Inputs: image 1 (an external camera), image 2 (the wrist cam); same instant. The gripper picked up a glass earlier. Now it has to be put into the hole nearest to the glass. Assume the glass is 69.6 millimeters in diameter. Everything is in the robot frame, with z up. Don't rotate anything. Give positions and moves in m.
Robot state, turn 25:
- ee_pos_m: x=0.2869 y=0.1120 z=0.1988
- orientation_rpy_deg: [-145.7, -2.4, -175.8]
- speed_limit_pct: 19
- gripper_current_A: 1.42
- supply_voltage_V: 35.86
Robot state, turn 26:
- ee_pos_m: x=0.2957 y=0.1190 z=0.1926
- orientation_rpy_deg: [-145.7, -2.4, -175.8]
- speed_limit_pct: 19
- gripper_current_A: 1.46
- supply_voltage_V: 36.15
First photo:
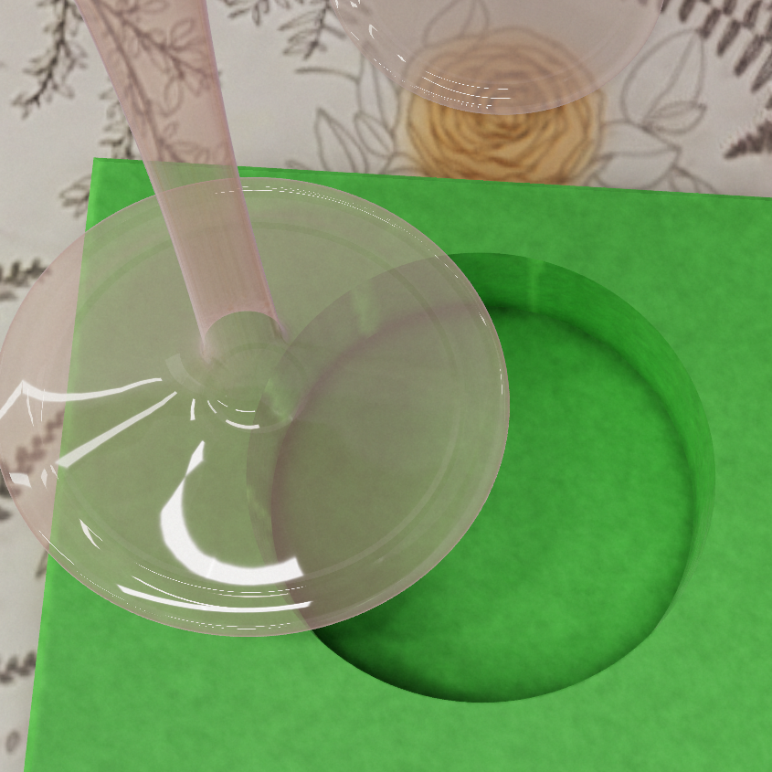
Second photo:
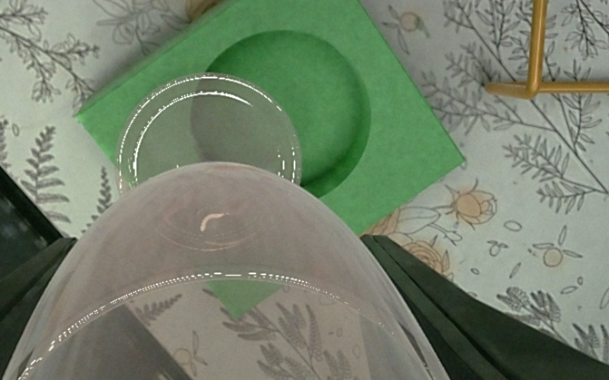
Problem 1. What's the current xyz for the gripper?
x=0.2957 y=0.1190 z=0.1926

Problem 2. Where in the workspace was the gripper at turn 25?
x=0.2869 y=0.1120 z=0.1988

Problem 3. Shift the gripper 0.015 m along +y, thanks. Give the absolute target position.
x=0.2957 y=0.1340 z=0.1926
